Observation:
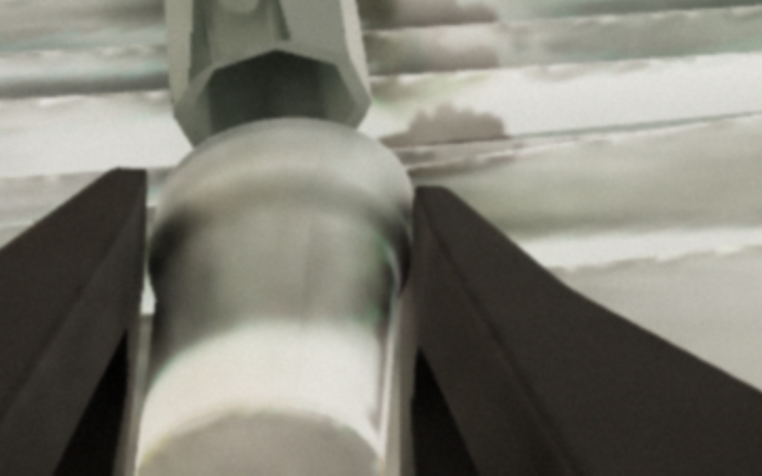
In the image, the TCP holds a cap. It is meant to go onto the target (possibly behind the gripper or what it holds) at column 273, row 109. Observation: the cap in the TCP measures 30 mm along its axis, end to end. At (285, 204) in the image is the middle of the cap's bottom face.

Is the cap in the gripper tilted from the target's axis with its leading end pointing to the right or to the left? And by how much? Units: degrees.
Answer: 9° right
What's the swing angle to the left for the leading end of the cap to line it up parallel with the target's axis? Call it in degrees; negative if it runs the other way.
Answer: +9
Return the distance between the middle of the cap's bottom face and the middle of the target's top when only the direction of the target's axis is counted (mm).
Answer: 8.7
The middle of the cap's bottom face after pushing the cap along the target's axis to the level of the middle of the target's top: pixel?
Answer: (275, 129)
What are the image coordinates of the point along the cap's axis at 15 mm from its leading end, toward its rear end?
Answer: (273, 336)
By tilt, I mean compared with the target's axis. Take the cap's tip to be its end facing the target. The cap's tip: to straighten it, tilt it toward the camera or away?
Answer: Toward, by 6°.
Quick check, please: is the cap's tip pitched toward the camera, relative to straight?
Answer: No
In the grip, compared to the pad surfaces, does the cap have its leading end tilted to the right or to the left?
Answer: right
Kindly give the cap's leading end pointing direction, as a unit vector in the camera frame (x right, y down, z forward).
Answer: [0.00, -0.60, 0.80]
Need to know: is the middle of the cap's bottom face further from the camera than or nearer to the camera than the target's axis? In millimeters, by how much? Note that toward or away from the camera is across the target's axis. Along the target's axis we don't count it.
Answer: 2.6 mm further
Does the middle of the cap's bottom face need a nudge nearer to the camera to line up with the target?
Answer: yes
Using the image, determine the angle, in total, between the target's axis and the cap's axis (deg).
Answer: 11
